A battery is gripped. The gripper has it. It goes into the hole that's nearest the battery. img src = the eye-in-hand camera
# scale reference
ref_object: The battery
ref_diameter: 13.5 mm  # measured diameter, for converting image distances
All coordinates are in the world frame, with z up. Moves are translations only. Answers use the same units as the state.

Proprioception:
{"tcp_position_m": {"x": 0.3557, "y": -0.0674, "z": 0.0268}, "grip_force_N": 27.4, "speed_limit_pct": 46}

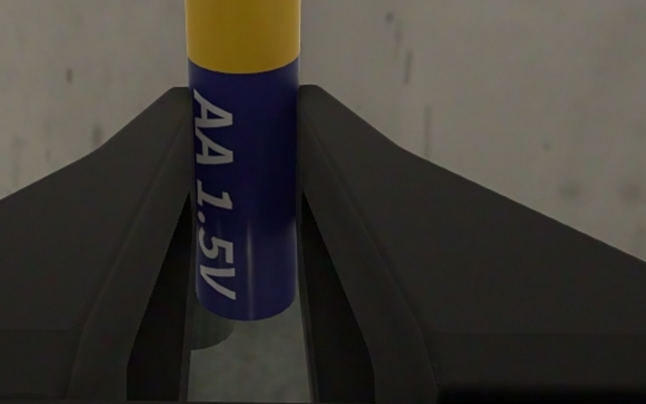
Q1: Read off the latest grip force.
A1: 27.4 N
